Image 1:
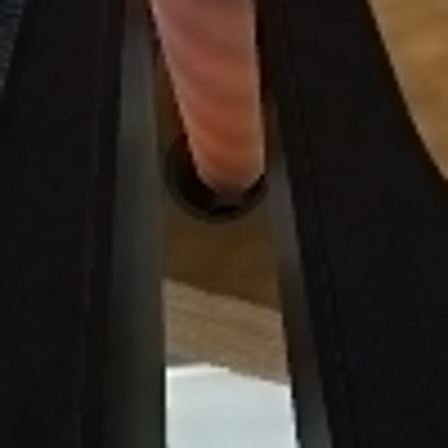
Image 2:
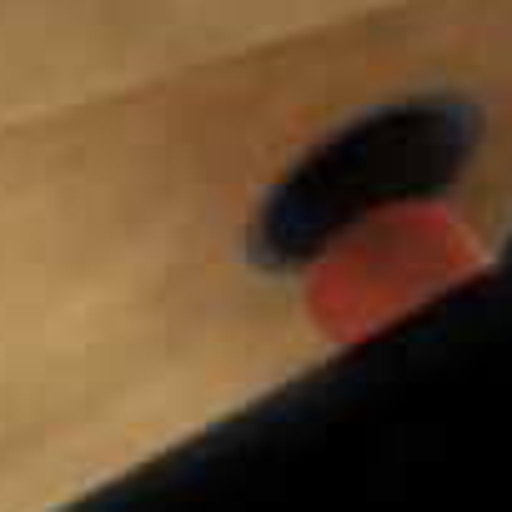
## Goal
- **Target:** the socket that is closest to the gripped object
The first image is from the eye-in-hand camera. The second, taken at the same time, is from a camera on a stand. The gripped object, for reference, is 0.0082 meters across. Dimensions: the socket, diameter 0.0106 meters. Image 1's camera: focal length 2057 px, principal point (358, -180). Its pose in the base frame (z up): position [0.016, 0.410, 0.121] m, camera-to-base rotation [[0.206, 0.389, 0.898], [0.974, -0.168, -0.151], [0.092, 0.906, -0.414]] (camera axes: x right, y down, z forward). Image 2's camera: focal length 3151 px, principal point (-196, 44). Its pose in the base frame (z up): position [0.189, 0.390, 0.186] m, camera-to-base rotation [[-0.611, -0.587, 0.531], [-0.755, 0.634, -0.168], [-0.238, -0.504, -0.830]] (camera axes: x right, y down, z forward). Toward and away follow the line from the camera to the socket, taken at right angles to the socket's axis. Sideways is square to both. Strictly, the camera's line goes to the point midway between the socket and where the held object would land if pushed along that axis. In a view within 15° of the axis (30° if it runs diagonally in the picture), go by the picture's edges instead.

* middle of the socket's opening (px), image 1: (218, 169)
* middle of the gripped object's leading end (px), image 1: (230, 157)
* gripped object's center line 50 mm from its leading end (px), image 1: (219, 84)
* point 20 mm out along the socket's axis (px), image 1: (211, 121)
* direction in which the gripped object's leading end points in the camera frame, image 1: [-0.04, 0.29, 0.96]
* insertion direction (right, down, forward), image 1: [-0.02, 0.42, 0.91]
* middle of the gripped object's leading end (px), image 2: (377, 263)
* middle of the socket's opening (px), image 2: (364, 185)
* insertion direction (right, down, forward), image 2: [-0.42, -0.72, 0.56]
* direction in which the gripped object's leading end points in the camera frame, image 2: [-0.38, -0.65, 0.66]
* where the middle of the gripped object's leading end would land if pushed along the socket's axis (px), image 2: (336, 203)
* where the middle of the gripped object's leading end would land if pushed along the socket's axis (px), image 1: (231, 166)
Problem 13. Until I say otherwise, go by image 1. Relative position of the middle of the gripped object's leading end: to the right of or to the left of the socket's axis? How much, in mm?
right, 2 mm
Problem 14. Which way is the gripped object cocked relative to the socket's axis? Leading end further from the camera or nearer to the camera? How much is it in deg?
further, 8°
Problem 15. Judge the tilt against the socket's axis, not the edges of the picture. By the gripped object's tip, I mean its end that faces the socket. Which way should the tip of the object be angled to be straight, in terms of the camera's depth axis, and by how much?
Toward the camera, 8°
